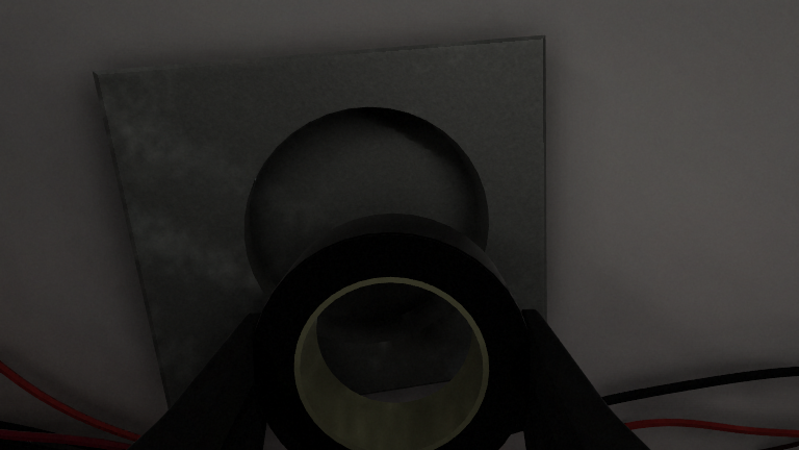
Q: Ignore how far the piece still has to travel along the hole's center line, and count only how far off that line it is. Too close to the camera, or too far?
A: Too far.

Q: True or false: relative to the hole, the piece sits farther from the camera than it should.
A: True

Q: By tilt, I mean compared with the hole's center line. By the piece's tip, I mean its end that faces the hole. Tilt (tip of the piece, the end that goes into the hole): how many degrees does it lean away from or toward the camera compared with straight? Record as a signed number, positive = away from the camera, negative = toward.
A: 7°

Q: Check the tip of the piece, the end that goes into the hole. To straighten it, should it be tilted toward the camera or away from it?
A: Toward the camera

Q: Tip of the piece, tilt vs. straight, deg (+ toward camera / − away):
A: -7°

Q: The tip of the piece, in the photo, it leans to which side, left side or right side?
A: right

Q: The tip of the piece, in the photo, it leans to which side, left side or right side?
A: right

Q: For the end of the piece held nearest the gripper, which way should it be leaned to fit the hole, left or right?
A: right
